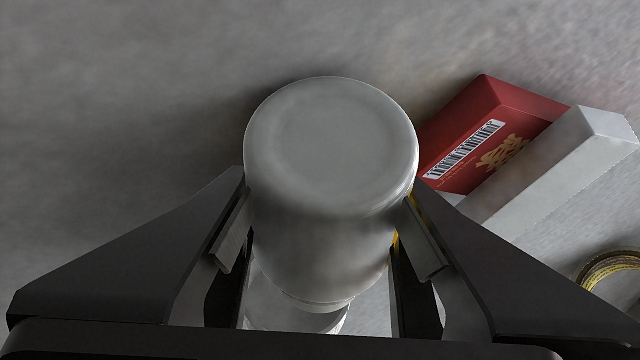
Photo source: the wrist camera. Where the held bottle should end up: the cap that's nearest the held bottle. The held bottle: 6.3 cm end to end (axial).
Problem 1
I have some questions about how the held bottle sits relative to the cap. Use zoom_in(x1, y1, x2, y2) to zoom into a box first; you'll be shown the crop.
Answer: zoom_in(130, 40, 450, 360)
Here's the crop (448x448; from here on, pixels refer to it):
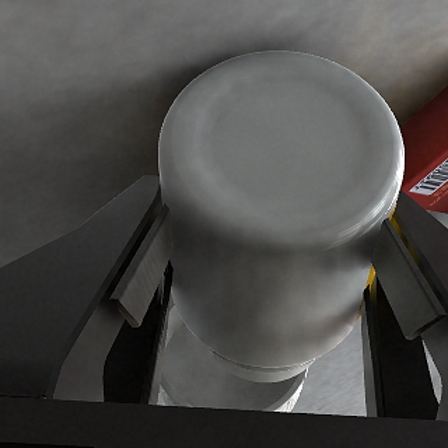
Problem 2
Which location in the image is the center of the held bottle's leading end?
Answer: (264, 323)
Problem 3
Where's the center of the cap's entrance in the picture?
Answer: (231, 345)
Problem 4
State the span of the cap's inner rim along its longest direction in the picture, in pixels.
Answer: 147 px
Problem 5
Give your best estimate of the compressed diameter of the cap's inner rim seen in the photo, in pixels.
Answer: 135 px
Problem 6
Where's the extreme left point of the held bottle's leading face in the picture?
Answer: (202, 319)
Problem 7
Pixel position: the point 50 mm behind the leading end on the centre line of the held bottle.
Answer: (278, 186)
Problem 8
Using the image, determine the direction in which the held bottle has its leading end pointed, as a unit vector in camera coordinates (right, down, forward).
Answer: [-0.04, 0.54, 0.84]
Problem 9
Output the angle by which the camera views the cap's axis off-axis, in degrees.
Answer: 23 degrees
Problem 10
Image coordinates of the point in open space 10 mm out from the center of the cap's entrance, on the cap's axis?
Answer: (232, 325)
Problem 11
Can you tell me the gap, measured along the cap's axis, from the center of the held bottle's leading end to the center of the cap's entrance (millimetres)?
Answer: 6.4 mm
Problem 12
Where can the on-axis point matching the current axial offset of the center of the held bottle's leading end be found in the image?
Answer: (231, 332)
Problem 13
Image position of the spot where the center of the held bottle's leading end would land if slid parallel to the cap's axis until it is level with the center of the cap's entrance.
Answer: (263, 336)
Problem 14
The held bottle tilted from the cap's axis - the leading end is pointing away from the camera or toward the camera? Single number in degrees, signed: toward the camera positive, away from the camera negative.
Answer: 1
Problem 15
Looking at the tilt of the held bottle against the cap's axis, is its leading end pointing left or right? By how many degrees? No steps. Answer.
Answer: 0 degrees
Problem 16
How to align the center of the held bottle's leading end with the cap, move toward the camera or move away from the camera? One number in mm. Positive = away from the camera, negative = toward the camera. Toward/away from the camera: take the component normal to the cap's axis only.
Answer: -2.5
